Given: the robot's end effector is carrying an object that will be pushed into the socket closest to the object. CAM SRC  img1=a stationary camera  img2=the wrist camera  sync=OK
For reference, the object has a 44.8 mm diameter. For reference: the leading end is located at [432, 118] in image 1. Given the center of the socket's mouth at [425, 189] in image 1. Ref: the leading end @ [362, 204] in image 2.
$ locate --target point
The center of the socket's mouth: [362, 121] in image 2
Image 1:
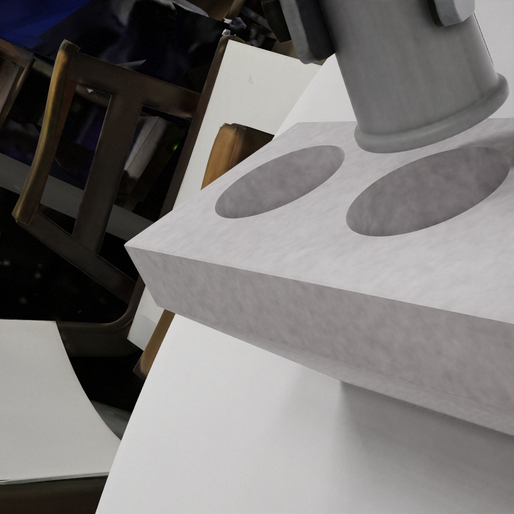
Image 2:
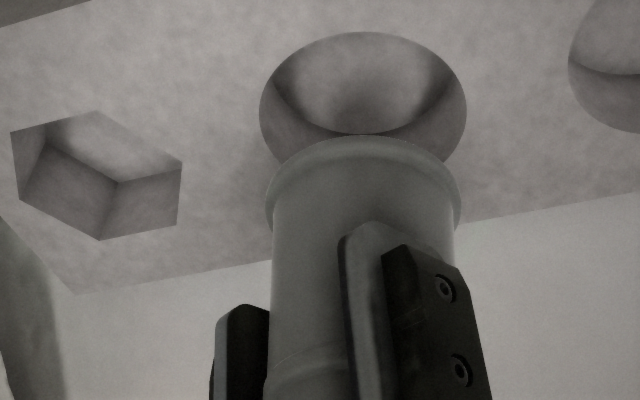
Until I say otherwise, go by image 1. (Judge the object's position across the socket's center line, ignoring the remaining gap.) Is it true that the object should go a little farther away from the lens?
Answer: No
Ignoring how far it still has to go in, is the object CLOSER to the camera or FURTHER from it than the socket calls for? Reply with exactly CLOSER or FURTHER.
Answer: FURTHER
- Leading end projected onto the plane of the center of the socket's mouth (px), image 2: [362, 151]
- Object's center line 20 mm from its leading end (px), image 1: [409, 53]
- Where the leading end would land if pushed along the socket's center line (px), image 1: [453, 172]
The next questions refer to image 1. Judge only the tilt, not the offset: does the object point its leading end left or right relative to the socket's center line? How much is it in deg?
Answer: Left, 1°
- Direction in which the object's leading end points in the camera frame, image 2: [0.04, -0.72, 0.69]
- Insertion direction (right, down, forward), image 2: [0.03, -0.72, 0.70]
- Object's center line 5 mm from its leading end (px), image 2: [362, 220]
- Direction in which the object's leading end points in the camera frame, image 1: [0.39, 0.83, 0.39]
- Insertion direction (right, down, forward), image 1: [0.41, 0.83, 0.38]
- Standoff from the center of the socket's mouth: 18 mm
